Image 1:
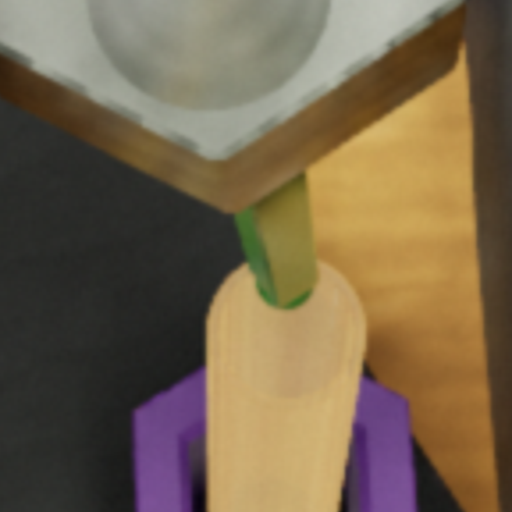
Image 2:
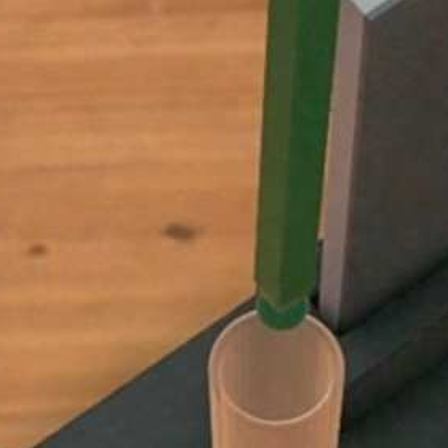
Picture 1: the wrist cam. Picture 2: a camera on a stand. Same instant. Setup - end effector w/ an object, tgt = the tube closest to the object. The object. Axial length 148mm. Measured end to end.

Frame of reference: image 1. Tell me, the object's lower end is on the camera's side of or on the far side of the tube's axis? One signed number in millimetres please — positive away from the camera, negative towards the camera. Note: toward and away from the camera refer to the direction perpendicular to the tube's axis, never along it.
0.4
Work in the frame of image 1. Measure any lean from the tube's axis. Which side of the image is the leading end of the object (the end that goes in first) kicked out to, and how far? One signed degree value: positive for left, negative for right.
-2°
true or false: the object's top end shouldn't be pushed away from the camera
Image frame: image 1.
false
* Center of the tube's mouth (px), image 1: (286, 330)
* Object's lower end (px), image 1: (286, 282)
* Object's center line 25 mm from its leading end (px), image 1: (278, 242)
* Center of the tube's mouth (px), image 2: (276, 367)
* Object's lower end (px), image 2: (281, 320)
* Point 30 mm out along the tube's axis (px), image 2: (279, 225)
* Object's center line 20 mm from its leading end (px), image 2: (291, 182)
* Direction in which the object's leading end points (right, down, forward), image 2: [0.03, 0.56, 0.83]
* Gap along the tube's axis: 11.9 mm
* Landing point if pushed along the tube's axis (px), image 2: (279, 371)
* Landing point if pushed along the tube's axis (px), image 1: (283, 324)
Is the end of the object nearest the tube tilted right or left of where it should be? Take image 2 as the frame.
left
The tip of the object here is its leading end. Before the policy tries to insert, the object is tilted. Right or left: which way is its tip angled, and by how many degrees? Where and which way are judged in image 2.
Left, 2 degrees
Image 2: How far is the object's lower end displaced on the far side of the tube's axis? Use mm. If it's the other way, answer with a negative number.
-0.4
